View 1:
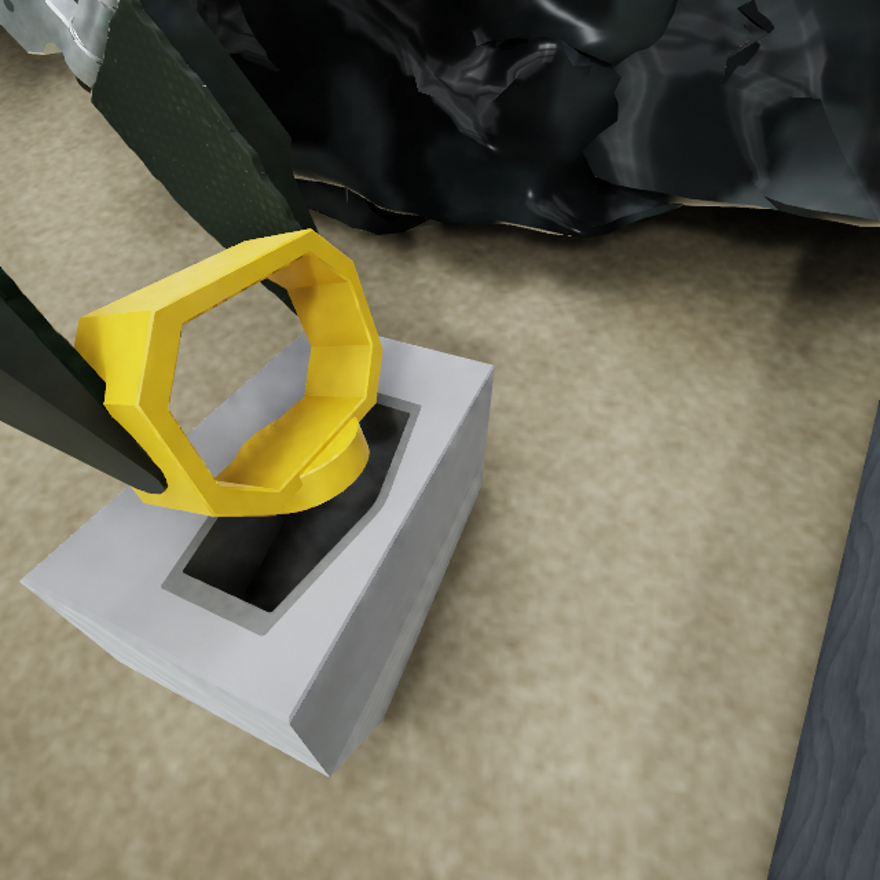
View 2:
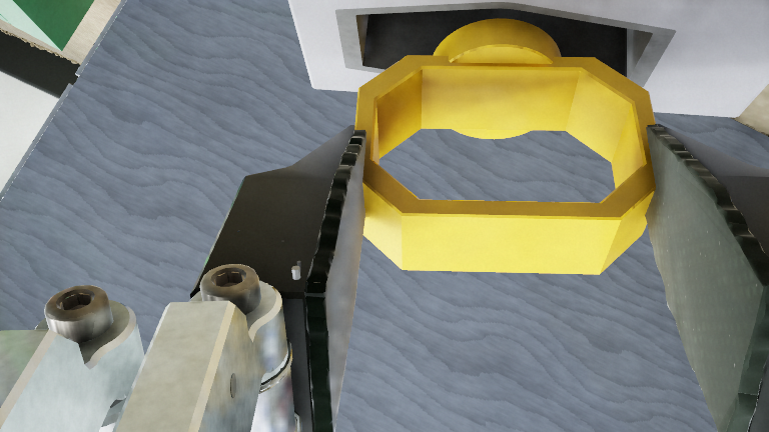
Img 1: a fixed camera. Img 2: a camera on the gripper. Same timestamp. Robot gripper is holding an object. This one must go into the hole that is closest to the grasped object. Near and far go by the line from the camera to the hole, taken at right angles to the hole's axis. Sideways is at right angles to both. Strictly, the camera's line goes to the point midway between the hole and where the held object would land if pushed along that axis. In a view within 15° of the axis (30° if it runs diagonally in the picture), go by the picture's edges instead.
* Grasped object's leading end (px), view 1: (310, 470)
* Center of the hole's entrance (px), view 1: (313, 480)
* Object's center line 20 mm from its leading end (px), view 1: (264, 380)
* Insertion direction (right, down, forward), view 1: [-0.01, 0.70, 0.71]
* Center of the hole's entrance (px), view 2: (497, 50)
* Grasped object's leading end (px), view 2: (494, 68)
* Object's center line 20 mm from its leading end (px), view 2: (499, 152)
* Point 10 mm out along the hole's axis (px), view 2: (494, 99)
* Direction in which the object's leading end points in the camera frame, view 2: [0.04, -0.82, 0.57]
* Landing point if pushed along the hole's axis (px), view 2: (495, 51)
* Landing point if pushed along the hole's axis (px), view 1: (313, 482)

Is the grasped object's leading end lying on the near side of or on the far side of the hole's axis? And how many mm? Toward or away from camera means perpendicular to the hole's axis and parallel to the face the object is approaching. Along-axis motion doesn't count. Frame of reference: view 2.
0.2 mm to the far side

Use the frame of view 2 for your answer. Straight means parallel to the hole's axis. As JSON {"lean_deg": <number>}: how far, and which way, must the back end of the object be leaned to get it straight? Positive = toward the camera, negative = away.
{"lean_deg": -17}

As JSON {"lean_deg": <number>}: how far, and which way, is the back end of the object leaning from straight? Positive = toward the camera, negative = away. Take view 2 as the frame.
{"lean_deg": 17}
